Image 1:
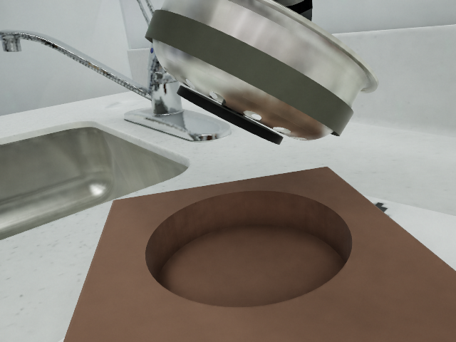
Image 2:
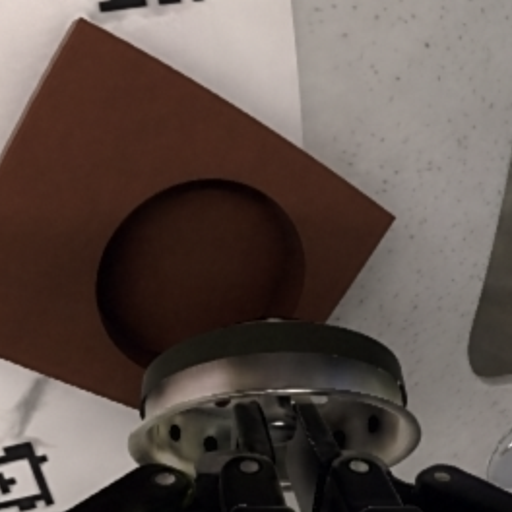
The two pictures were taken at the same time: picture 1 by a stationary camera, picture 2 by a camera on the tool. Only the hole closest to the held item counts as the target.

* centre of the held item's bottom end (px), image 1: (228, 118)
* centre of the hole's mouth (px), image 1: (246, 233)
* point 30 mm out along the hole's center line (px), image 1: (239, 161)
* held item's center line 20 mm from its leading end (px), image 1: (253, 68)
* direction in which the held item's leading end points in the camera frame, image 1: [-0.44, 0.88, 0.18]
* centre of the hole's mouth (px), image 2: (205, 285)
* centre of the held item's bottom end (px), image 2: (270, 354)
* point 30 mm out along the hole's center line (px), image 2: (230, 323)
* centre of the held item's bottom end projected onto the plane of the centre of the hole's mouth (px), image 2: (227, 294)
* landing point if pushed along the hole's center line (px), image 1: (239, 222)
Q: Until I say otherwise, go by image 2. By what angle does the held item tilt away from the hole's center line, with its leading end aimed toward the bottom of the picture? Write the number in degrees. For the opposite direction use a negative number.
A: -30.8
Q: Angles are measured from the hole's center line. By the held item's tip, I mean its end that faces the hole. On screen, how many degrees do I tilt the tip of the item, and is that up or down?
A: 30.8°, down
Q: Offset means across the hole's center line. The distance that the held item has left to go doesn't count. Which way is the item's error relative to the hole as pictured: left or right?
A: Right
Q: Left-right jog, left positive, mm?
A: 8.6 mm
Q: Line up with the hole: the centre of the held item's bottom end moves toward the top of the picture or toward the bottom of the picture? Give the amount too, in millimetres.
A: 4.2 mm up
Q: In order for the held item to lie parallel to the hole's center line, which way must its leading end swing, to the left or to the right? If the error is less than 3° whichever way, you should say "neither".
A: left
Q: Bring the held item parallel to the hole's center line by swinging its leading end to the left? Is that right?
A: yes
